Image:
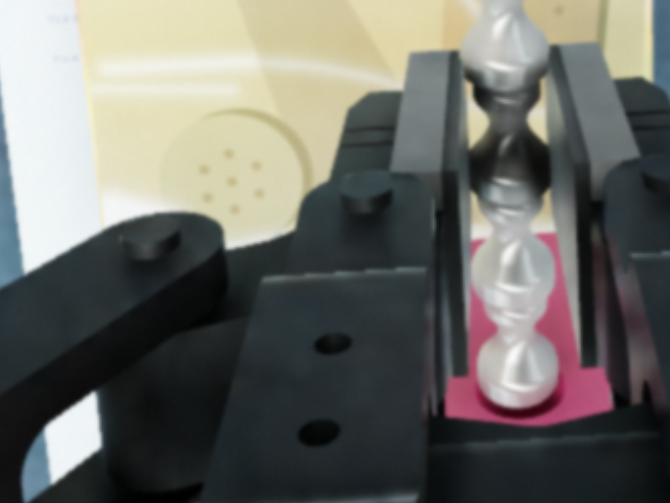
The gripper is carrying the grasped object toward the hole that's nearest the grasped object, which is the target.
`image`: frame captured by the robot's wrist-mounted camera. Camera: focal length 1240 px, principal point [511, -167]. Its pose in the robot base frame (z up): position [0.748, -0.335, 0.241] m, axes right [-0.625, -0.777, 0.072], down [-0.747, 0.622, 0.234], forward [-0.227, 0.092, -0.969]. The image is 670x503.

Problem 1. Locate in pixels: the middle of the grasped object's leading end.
[518, 381]
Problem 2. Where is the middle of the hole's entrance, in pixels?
[520, 387]
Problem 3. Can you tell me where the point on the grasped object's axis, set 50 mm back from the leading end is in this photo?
[505, 56]
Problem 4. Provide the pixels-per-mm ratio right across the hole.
7.4
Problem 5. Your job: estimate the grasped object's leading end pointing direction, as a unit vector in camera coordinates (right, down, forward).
[0.03, 0.94, 0.34]
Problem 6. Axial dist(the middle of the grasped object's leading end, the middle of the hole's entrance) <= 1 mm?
Yes
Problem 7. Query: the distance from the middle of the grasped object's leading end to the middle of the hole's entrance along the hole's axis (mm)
0.8 mm
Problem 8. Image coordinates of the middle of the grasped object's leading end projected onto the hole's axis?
[520, 382]
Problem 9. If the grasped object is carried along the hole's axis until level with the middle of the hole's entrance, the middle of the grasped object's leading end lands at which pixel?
[518, 386]
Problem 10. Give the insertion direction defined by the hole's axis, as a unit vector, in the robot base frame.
[-0.80, 0.60, 0.00]
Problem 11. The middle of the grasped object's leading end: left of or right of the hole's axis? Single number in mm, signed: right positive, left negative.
-0.3
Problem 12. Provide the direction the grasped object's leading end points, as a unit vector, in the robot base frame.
[-0.80, 0.59, -0.11]
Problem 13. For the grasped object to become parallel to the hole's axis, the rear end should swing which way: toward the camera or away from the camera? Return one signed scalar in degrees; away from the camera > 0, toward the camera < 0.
6
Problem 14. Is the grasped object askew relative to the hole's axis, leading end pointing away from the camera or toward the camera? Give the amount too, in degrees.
Away, 6°
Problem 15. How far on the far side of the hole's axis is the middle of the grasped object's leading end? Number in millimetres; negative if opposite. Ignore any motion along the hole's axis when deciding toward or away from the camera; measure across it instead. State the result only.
0.2
